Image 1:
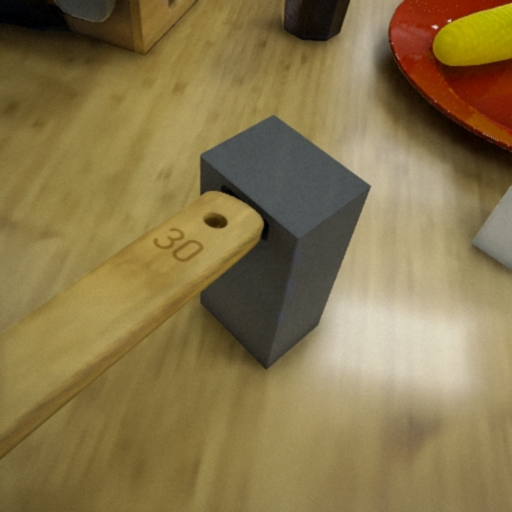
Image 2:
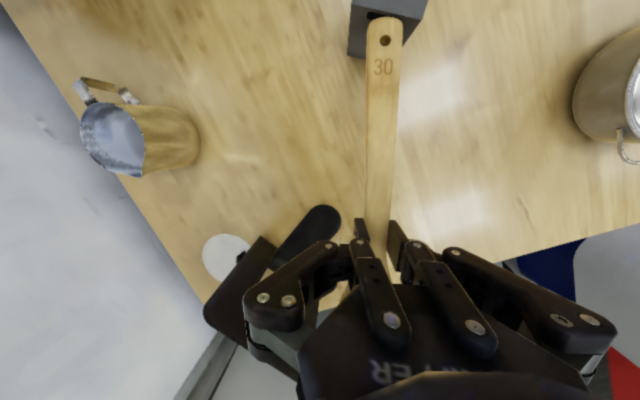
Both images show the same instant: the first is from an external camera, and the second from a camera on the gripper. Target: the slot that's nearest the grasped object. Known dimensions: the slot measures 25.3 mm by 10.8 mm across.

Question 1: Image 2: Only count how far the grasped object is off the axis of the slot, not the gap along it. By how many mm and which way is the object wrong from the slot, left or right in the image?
1 mm right
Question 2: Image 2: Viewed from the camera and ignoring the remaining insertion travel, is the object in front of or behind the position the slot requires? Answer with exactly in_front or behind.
in_front
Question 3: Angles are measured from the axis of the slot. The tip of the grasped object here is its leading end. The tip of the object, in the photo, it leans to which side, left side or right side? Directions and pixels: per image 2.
left
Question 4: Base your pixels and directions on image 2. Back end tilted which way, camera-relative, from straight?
Toward the camera.
